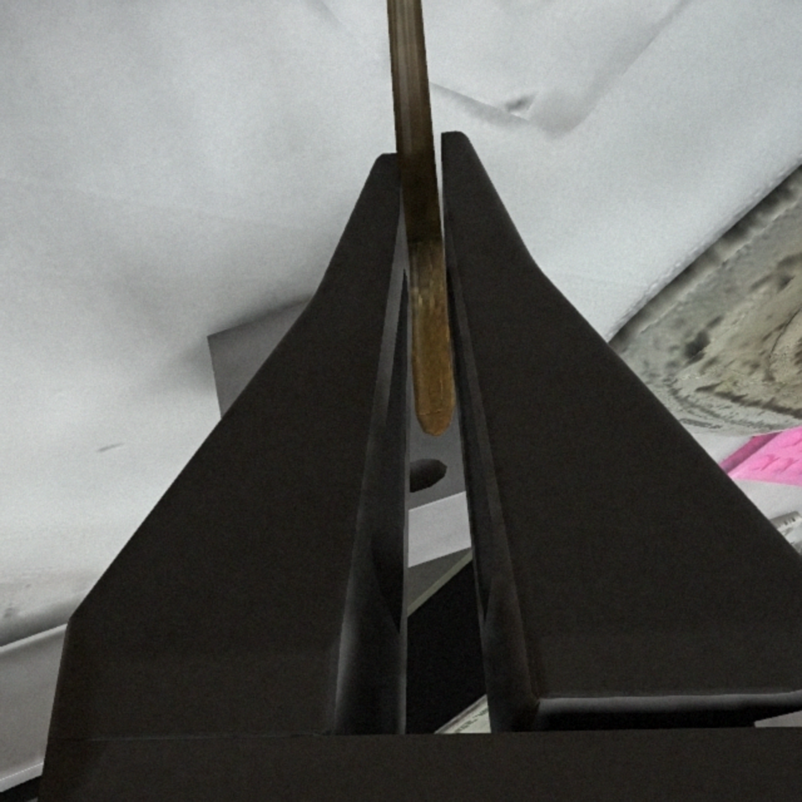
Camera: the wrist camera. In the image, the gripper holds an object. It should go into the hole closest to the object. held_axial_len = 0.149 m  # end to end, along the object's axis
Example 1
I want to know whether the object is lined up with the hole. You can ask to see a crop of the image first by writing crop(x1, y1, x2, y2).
crop(350, 330, 550, 530)
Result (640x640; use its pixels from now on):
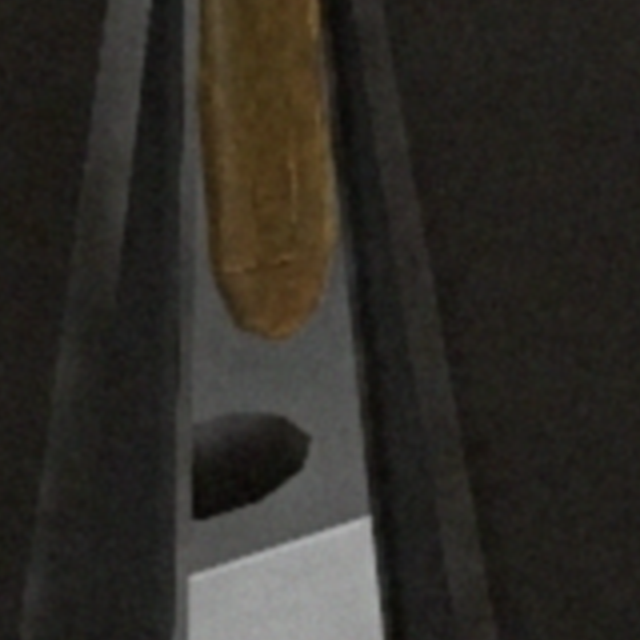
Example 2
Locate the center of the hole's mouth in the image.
(219,465)
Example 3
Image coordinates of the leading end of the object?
(278,329)
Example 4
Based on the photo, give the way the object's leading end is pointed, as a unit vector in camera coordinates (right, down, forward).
[0.08, 0.53, 0.84]
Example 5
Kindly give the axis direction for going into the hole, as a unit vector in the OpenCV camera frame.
[0.17, 0.52, 0.84]
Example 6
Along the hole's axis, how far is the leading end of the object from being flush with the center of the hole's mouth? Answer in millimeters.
14.5 mm
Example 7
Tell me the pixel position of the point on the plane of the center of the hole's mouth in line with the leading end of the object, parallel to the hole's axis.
(306,429)
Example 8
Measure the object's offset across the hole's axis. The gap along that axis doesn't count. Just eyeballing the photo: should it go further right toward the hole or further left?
It should go further left.
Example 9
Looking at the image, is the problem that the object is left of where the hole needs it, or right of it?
It's right of it.
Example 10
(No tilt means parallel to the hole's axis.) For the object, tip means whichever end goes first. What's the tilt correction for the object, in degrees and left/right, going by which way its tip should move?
5° right
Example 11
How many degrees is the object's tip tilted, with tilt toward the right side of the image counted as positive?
-5°
